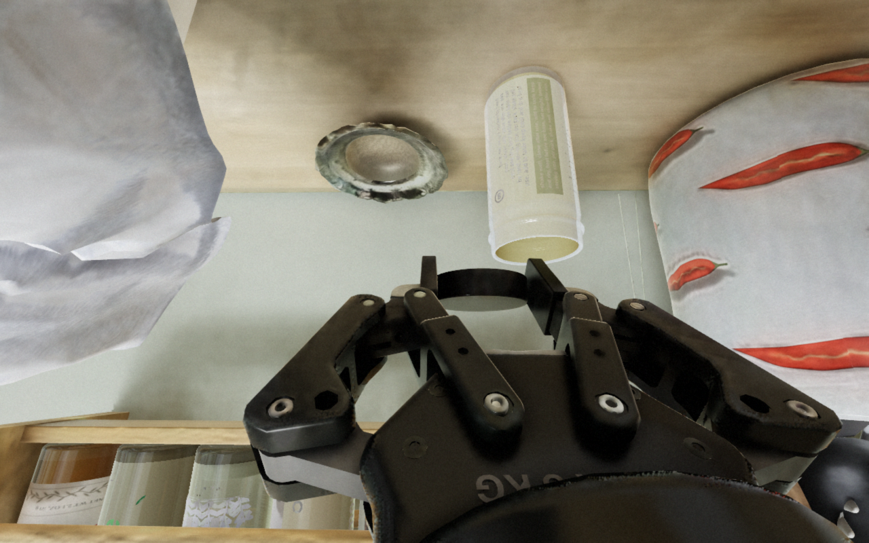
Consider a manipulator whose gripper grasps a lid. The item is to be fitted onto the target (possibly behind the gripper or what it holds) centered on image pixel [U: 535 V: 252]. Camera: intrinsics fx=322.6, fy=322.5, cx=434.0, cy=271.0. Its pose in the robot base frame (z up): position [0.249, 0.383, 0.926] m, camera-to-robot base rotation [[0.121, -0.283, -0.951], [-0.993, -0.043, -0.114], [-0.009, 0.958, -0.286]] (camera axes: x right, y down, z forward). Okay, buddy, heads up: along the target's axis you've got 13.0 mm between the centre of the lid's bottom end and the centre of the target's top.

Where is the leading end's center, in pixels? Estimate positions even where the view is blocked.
(478, 281)
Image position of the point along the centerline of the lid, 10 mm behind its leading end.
(478, 299)
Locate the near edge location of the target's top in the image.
(539, 235)
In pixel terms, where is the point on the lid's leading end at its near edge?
(472, 268)
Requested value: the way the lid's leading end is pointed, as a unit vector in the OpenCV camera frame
[0.01, -0.96, 0.27]
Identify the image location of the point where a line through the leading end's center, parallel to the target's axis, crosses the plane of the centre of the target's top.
(477, 258)
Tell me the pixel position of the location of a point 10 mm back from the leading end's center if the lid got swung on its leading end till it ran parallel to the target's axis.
(478, 299)
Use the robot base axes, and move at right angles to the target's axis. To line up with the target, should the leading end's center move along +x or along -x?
+x
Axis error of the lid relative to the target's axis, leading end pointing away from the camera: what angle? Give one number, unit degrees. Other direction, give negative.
-1
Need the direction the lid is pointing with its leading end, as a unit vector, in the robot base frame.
[0.02, 0.00, -1.00]
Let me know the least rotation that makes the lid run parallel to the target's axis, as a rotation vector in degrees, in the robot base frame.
[0, 1, 0]
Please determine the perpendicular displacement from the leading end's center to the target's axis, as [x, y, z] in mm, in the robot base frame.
[13.4, -27.6, 0.0]
